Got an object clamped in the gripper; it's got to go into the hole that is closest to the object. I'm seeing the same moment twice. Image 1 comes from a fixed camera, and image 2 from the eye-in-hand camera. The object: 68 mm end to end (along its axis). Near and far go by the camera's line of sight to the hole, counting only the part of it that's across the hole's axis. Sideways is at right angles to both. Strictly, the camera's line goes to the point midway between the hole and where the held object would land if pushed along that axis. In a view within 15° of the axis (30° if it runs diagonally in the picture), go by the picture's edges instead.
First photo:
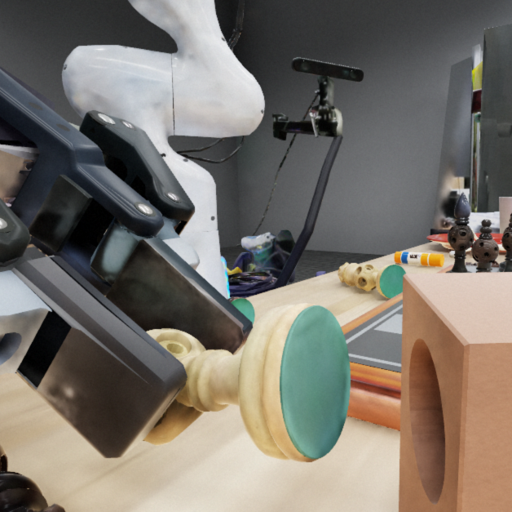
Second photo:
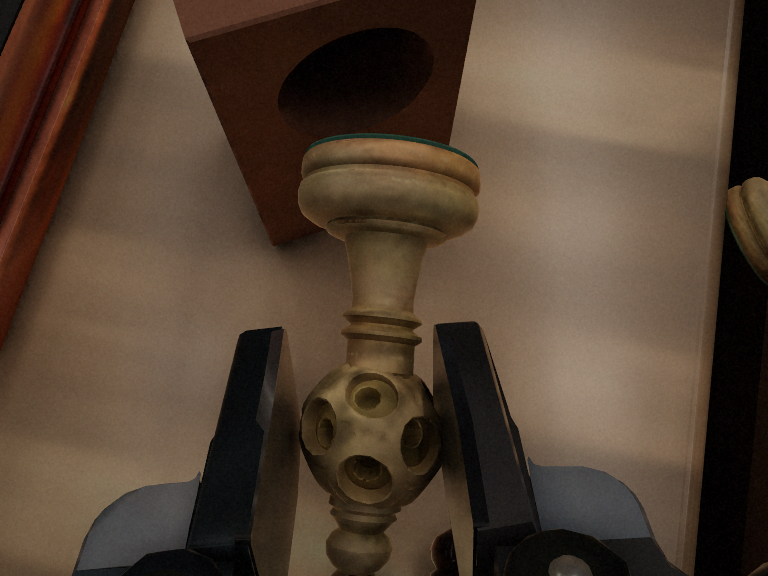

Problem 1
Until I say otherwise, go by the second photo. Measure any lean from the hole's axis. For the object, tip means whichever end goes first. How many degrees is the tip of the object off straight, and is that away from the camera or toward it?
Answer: 7°, toward the camera
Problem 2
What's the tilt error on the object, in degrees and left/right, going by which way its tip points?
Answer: 25° right
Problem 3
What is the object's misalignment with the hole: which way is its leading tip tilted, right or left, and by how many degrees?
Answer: Right, 25 degrees
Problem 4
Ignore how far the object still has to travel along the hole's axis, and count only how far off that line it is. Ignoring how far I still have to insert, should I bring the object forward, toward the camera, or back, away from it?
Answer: I should bring it back.
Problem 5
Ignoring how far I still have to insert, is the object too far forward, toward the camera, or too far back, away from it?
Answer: It's too far forward.
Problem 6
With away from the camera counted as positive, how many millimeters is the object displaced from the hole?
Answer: -8.1 mm
